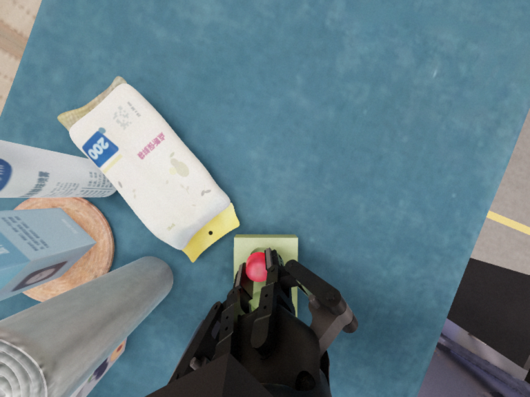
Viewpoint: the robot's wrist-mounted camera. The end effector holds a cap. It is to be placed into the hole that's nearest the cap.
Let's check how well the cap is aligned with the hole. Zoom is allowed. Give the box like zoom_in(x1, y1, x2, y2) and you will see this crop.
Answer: zoom_in(220, 210, 320, 310)
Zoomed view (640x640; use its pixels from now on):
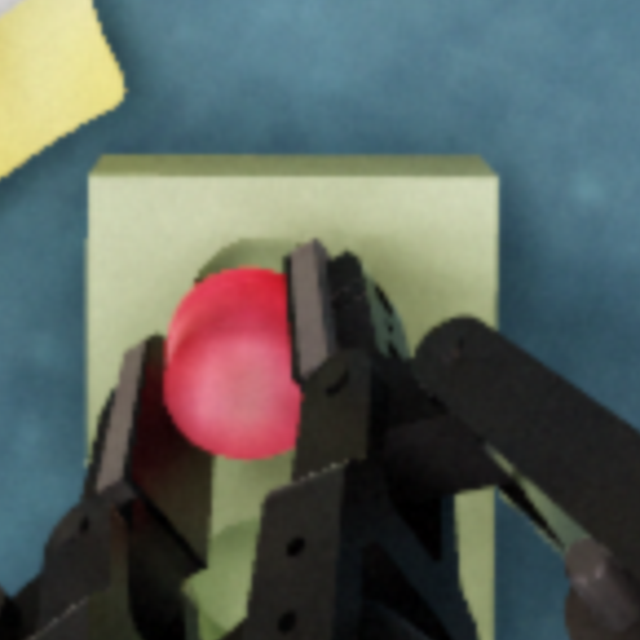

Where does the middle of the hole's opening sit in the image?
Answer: (265, 313)

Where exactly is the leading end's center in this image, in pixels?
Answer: (248, 338)

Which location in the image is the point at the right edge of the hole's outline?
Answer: (343, 315)

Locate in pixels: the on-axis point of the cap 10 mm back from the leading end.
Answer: (248, 373)

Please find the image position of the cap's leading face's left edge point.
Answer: (167, 337)

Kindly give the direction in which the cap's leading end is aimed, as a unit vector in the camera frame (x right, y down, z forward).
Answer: [-0.03, -0.25, 0.97]

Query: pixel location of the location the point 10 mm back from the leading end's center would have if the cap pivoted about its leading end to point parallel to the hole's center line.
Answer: (247, 361)

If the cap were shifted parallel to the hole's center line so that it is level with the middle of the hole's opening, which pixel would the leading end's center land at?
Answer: (250, 302)

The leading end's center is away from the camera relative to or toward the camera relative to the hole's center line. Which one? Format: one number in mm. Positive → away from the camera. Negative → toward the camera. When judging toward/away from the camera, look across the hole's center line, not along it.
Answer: -2.3

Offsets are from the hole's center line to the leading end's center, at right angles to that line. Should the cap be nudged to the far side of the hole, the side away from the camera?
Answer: Yes

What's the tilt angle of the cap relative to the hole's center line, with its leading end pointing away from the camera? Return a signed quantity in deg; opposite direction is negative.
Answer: -13

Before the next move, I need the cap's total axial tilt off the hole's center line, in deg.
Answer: 13°

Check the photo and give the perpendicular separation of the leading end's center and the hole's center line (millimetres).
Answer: 4.0 mm
